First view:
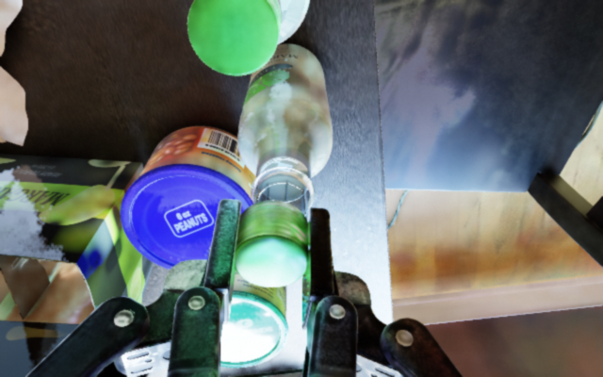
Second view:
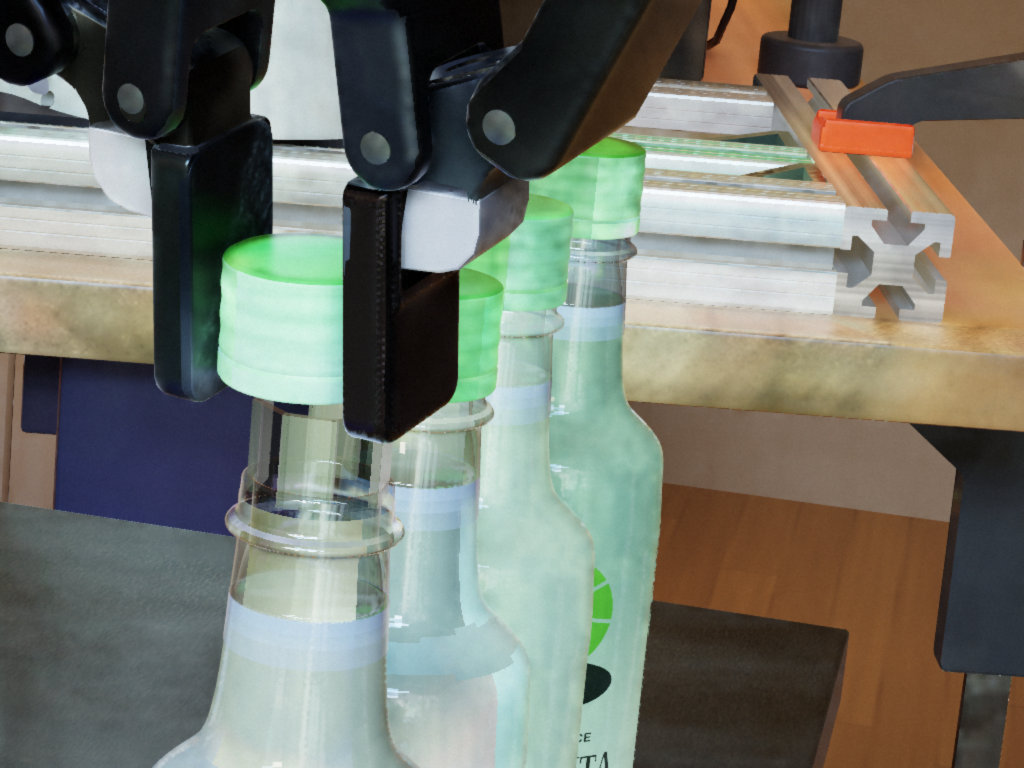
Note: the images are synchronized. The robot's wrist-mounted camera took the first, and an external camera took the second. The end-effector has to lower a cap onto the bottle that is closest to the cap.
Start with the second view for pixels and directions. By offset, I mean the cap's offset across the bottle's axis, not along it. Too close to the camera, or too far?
Too far.

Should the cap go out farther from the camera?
No

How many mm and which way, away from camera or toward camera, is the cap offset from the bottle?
1.3 mm away from the camera.

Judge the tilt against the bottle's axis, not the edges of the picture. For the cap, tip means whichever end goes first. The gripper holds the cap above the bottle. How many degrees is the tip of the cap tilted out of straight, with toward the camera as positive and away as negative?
-4°

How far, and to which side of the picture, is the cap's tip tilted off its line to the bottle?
2° to the right

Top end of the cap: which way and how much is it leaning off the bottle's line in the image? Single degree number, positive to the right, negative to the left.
-2°

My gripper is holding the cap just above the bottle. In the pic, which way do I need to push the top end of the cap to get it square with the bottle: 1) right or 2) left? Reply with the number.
1

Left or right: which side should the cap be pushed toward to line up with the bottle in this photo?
right
